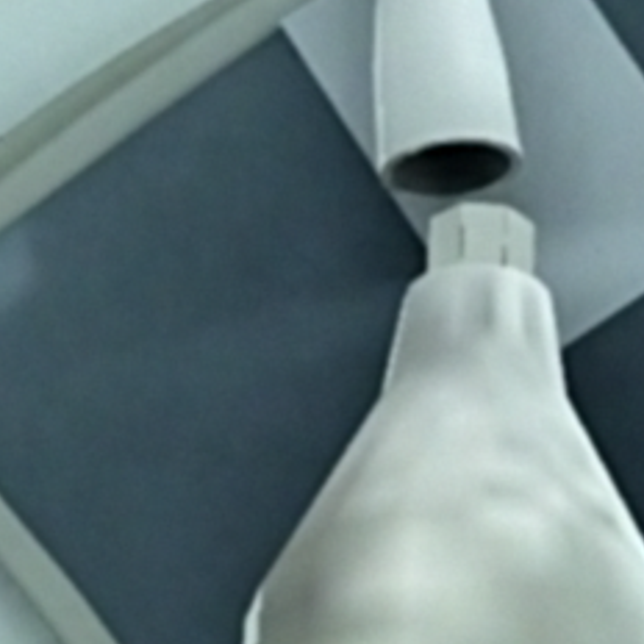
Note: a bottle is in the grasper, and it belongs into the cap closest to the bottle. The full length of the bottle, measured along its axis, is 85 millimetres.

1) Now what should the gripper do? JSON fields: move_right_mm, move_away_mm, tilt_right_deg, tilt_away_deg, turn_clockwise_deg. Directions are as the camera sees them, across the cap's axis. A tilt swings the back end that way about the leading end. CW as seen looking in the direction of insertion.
{"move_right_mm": -2.5, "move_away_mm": -0.7, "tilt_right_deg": 8, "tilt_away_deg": 11, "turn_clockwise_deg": 0}
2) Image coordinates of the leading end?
x=481, y=232
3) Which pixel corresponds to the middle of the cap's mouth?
x=450, y=169
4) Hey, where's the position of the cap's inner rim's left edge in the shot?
x=389, y=177
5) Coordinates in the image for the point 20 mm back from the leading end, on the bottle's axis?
x=474, y=394
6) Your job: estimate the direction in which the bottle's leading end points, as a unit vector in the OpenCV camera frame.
[0.05, -0.91, 0.41]
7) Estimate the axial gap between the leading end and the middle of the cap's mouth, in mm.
7 mm
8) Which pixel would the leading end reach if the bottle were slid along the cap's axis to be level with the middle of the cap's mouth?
x=473, y=169
